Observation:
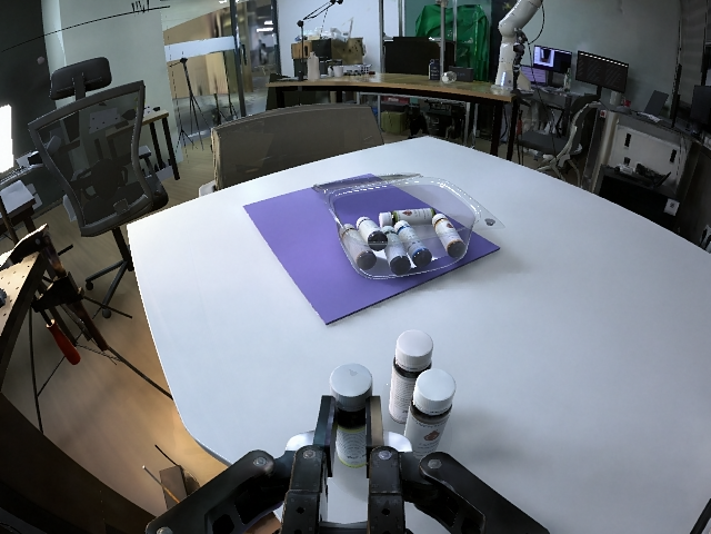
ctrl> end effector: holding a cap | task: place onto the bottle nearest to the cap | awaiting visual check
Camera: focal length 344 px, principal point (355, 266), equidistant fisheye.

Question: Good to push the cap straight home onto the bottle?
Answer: Not yet. Shift the cap 2 mm toward the viewer. Then slide it straight on.
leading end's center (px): (351, 394)
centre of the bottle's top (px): (351, 400)
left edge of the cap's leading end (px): (330, 395)
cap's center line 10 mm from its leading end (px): (351, 383)
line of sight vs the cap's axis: 33 degrees
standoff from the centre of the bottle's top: 3 mm
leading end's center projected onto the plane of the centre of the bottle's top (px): (351, 397)
